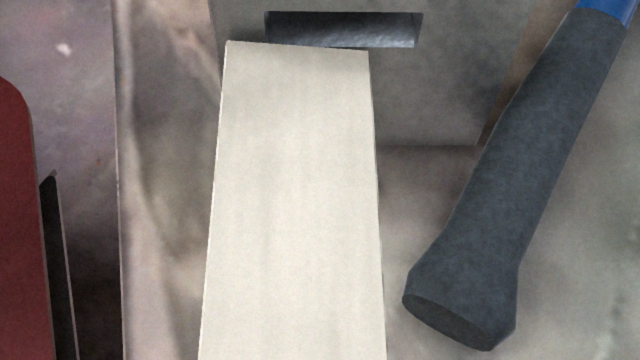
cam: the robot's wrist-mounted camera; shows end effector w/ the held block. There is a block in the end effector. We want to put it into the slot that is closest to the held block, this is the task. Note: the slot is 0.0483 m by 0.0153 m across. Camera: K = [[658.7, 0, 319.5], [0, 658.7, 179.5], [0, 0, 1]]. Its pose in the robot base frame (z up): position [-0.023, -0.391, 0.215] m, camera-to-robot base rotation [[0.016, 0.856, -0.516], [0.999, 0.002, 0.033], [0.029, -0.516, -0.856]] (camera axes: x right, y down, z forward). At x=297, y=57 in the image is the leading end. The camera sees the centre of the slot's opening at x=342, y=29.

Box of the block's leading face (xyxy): [226, 38, 369, 74]
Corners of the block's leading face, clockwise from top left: x=226, y=38, x=369, y=49, x=363, y=74, x=226, y=64
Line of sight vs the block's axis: 48 deg
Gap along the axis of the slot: 2.9 mm
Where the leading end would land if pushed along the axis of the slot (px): x=297, y=50
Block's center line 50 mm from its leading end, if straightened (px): x=296, y=192
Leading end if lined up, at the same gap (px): x=343, y=36

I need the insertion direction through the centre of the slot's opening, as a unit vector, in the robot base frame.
[-1.00, 0.00, 0.00]

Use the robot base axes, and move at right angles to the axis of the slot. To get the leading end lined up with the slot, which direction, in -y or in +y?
+y

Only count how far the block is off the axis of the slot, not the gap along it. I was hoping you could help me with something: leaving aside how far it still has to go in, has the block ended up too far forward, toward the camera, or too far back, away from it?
back

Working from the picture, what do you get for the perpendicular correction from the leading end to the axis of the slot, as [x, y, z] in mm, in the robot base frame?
[0.0, 14.2, 9.5]

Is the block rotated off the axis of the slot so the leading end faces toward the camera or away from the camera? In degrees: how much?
0 deg

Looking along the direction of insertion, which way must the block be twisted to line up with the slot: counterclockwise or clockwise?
counterclockwise

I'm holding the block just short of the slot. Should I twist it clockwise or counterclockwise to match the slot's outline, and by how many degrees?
Counterclockwise, 5 degrees.

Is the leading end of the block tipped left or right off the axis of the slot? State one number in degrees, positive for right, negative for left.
0

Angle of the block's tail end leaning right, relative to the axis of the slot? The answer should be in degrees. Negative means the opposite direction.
0
